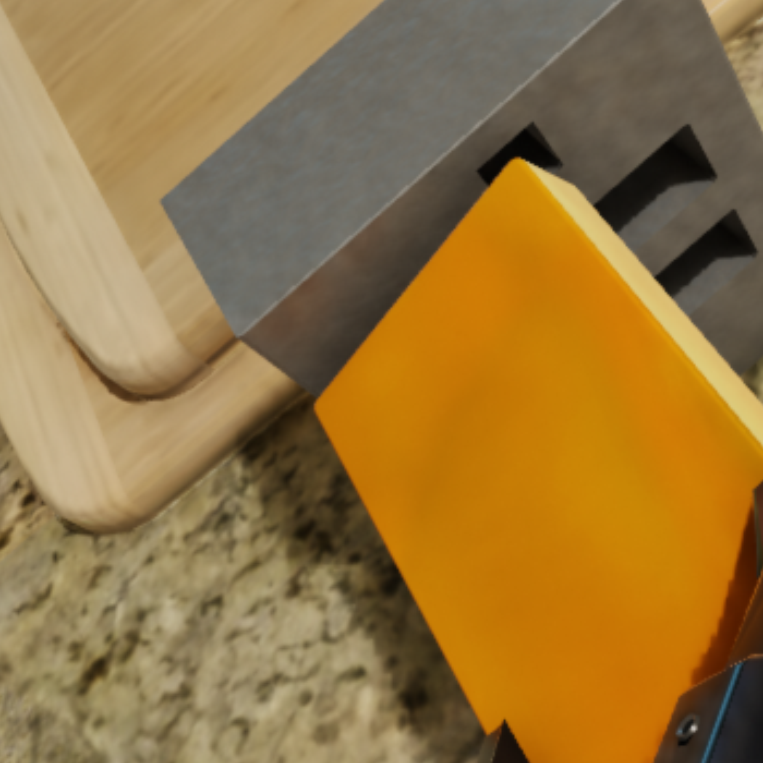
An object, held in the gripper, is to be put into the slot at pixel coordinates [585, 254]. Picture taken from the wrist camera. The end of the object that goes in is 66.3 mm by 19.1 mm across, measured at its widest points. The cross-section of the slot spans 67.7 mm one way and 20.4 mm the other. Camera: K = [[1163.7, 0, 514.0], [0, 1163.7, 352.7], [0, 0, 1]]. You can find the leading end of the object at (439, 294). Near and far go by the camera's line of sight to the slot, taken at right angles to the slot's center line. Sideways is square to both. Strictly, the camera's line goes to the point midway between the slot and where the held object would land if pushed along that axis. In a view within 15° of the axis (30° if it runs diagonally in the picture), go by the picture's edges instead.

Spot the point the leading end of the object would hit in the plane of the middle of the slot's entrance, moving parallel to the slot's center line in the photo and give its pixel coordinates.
(422, 273)
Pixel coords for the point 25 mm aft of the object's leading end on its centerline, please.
(500, 383)
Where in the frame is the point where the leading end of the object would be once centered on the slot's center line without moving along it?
(604, 273)
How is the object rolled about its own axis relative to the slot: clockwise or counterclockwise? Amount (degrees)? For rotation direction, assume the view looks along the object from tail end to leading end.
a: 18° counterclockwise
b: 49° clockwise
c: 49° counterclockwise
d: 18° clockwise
a
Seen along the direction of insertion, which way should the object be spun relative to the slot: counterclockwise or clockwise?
It should be spun clockwise.
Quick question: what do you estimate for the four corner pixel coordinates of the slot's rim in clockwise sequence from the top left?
(446, 334), (688, 122), (718, 178), (490, 377)
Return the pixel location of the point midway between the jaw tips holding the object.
(676, 619)
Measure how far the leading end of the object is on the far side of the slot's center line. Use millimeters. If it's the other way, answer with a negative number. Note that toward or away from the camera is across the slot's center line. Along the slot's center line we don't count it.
-28.3
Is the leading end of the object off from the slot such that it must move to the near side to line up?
No
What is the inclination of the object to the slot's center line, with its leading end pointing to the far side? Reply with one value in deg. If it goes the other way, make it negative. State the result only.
-7
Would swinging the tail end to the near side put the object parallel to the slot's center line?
Yes
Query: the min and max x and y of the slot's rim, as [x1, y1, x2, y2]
[446, 122, 718, 377]
